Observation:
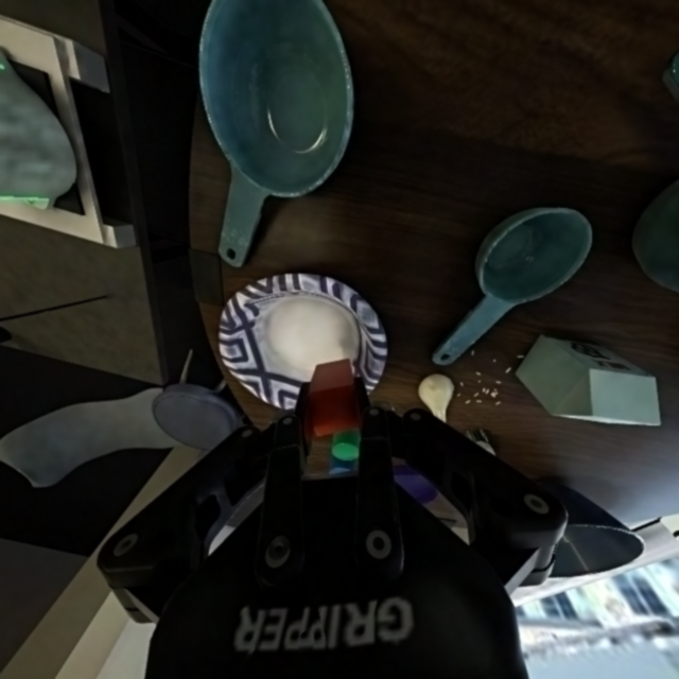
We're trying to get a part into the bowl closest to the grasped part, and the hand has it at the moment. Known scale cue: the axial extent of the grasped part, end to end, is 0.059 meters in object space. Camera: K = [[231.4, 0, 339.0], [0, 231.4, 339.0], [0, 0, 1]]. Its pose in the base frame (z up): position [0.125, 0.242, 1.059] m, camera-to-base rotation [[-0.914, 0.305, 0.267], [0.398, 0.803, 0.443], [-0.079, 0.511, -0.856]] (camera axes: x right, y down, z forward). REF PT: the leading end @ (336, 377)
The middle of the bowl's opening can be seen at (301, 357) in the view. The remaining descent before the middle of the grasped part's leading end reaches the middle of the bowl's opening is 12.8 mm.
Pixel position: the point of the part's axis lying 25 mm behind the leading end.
(335, 388)
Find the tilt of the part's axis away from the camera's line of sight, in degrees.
21
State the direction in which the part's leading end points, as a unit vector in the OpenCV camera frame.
[0.01, -0.19, 0.98]
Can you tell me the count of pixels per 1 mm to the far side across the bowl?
0.9
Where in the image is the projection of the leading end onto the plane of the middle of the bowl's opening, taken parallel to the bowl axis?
(337, 368)
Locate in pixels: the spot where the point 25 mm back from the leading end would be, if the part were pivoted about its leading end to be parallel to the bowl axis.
(333, 398)
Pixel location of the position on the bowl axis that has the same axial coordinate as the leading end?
(298, 365)
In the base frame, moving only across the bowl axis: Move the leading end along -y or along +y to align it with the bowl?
-y
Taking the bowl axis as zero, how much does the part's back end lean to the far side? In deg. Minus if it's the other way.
-20
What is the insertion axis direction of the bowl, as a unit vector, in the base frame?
[0.00, 0.00, -1.00]
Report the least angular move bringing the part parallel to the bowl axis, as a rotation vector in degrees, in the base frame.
[-16, 11, 0]
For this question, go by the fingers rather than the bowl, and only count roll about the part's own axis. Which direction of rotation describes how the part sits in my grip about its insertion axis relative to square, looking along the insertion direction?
Counterclockwise
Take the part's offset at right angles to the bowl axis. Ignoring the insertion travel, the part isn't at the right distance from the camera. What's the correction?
Bring it closer to the camera.
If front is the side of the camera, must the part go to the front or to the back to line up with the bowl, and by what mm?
To the front, 2.5 mm.
